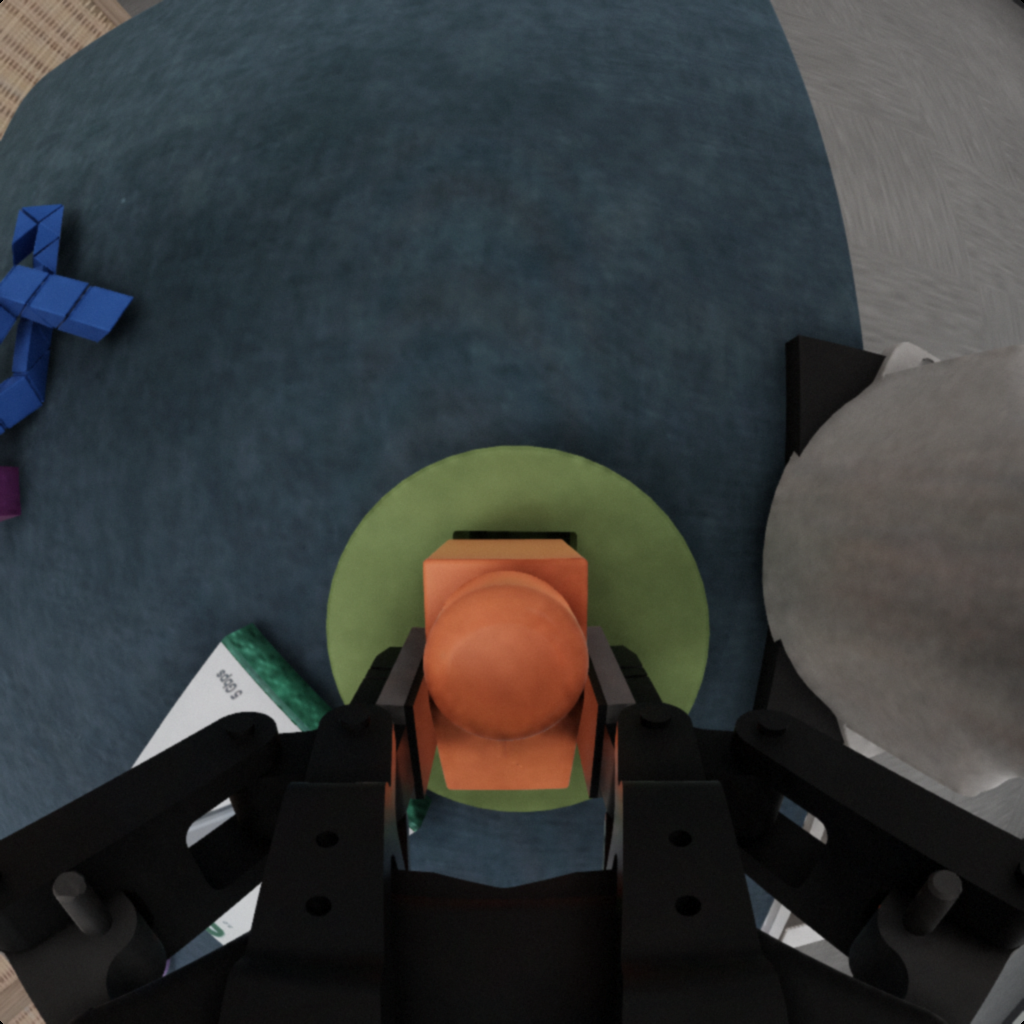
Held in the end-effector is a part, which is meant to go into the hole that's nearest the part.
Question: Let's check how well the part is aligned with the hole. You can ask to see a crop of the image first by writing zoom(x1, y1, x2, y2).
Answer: zoom(310, 430, 770, 890)
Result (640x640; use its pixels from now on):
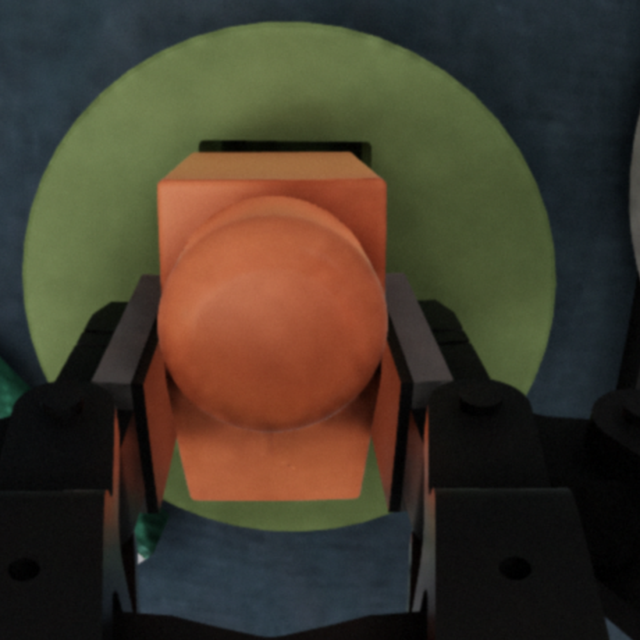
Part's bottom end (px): [274, 314]
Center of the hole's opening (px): [283, 305]
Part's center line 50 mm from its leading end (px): [269, 440]
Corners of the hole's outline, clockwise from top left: [198, 140], [371, 141], [362, 449], [205, 444]
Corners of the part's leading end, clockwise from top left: [189, 152], [355, 150], [351, 452], [201, 452]
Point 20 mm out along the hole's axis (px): [277, 339]
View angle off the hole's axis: 18°
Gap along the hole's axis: 4.1 mm
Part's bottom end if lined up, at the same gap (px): [282, 311]
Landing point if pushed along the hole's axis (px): [275, 307]
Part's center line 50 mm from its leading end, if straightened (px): [247, 434]

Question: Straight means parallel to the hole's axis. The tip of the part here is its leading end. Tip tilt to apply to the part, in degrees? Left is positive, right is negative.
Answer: -3°

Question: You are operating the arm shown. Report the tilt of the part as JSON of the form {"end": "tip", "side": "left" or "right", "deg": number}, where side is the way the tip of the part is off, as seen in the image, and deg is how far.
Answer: {"end": "tip", "side": "left", "deg": 3}

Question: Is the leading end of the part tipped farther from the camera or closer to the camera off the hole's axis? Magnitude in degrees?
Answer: 0°

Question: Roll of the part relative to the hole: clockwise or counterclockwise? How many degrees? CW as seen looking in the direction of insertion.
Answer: Counterclockwise, 1°

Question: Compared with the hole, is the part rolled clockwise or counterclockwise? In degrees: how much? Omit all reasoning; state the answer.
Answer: Counterclockwise, 1°
